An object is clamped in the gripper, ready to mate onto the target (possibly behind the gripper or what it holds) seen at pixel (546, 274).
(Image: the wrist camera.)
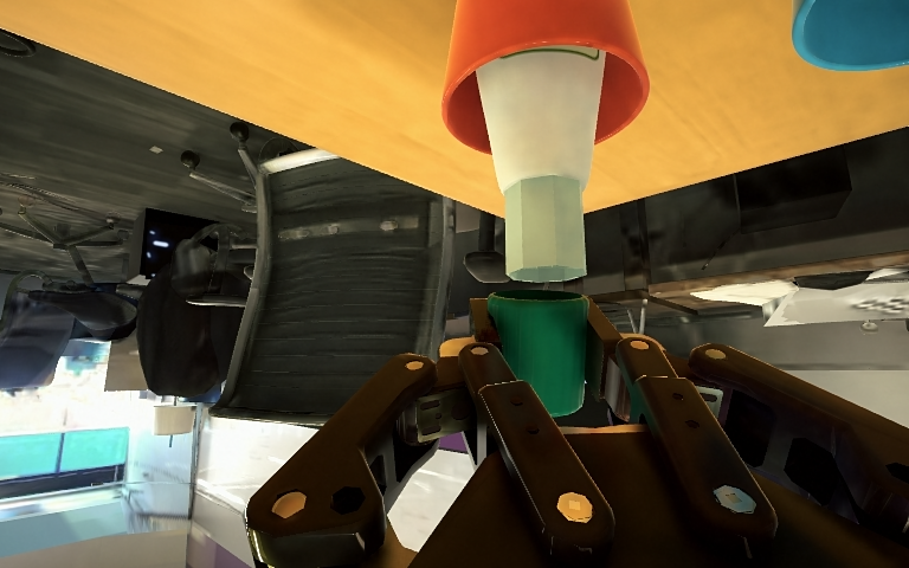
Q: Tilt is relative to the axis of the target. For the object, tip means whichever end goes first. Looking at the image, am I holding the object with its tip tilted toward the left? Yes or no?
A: No

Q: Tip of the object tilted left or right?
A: Right

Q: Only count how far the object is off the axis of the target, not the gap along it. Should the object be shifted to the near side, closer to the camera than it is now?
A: No

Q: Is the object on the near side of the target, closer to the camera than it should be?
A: Yes

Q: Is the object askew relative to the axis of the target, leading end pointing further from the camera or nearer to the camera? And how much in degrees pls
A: 16° nearer

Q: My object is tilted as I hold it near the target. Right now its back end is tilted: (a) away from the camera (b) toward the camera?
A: a

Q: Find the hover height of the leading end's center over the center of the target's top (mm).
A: 8.1

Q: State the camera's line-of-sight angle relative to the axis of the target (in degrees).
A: 78

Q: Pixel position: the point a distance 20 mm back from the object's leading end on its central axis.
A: (536, 350)

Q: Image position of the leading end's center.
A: (537, 294)

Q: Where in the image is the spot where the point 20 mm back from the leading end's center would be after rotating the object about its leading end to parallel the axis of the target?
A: (539, 352)

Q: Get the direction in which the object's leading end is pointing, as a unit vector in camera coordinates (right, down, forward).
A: [0.00, -1.00, -0.10]

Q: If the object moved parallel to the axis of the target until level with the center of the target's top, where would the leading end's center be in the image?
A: (536, 271)
